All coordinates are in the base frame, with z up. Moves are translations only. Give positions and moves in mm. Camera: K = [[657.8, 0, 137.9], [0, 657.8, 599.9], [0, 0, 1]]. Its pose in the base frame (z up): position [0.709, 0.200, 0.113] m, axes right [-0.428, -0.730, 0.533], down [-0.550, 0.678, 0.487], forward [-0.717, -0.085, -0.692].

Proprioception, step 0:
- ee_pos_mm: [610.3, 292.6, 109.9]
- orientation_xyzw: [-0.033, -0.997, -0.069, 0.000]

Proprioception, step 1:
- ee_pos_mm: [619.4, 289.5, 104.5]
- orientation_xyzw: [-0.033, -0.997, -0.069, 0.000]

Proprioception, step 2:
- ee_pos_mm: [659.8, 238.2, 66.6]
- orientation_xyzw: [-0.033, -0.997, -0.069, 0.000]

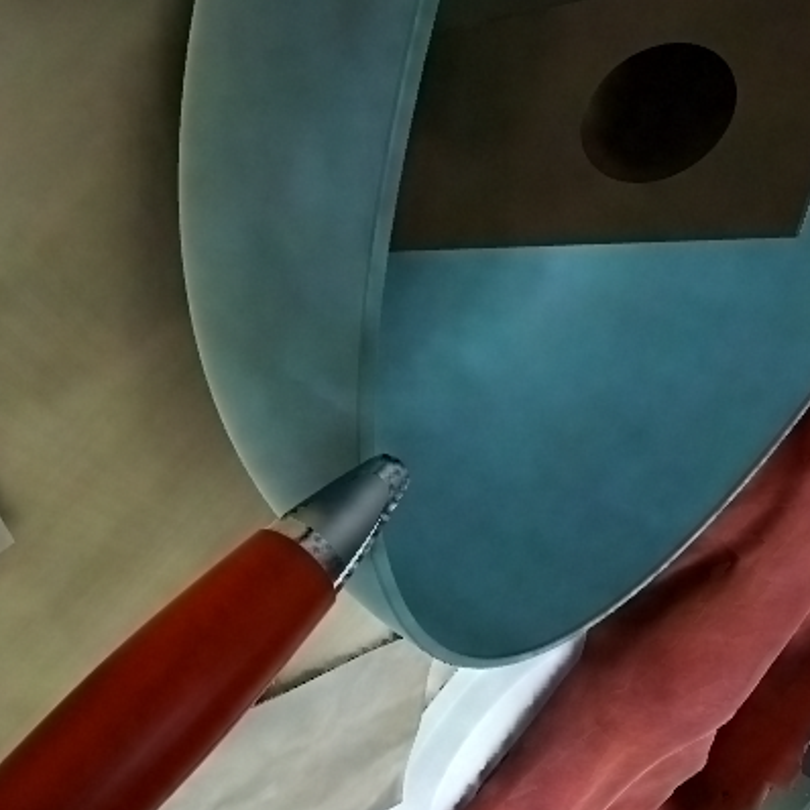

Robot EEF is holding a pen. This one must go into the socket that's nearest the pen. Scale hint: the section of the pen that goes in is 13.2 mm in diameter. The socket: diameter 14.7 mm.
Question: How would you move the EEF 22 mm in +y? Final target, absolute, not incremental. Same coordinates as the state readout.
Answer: [659.8, 260.2, 66.6]
